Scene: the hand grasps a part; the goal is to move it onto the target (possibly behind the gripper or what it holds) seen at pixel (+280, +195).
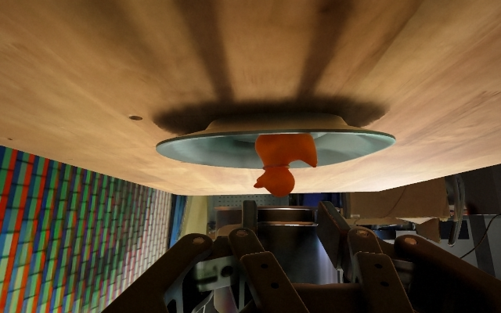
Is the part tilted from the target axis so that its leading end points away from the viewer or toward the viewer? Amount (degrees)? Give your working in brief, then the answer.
If it were straight, the part would be seen about 88° from end-on
It's seen about 88° from end-on
Its back end leans 88 - 88 = 0°
Answer: 0 degrees

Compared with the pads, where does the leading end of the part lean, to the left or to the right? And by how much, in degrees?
0 degrees

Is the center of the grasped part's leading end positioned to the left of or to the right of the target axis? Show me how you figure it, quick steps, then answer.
Leading end at [275, 208], target at [280, 195]
Gap along the axis ≈ 9.6 mm
Pushed straight on, it lands at [274, 195]
Its miss has a component of 5.7 px to the left
Scale that way ≈ 1.29 px/mm
Offset = 5.7 / 1.29 = 4.4 mm
Answer: Left
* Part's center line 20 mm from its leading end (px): [275, 234]
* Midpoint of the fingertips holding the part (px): [285, 214]
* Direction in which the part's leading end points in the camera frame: [0.00, -0.98, 0.22]
